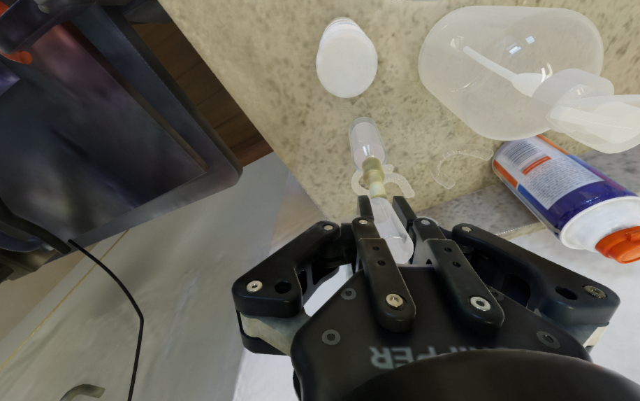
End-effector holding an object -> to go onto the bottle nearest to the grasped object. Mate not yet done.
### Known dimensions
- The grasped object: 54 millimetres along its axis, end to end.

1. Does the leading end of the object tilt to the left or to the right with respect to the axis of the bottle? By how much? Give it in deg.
5° left
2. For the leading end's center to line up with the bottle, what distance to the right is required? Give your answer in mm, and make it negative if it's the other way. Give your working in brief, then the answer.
Leading end at (377, 210), bottle at (379, 199)
Gap along the axis ≈ 9.3 mm
Pushed straight on, it lands at (375, 202)
Its miss has a component of 3.9 px to the left
Scale that way ≈ 1.33 px/mm
Offset = 3.9 / 1.33 = 2.9 mm
Answer: 2.9
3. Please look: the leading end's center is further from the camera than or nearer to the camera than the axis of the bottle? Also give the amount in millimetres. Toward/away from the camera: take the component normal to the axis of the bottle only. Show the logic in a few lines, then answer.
Leading end at (377, 210), bottle at (379, 199)
Gap along the axis ≈ 9.3 mm
Pushed straight on, it lands at (375, 202)
Its miss has a component of 2.1 px further from the camera
Scale that way ≈ 0.99 px/mm
Offset = 2.1 / 0.99 = 2.1 mm
Answer: 2.1 mm further
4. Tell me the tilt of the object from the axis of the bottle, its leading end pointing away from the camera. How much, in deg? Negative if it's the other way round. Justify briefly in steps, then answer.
If it were straight, the object would be seen about 44° from end-on
It's seen about 24° from end-on
Its back end leans 44 - 24 = 20° nearer to the camera, so its leading end points further from the camera
Answer: 20
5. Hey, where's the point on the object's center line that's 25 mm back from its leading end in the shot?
(384, 225)
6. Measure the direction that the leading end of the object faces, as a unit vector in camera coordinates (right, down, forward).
[0.00, -0.31, 0.95]
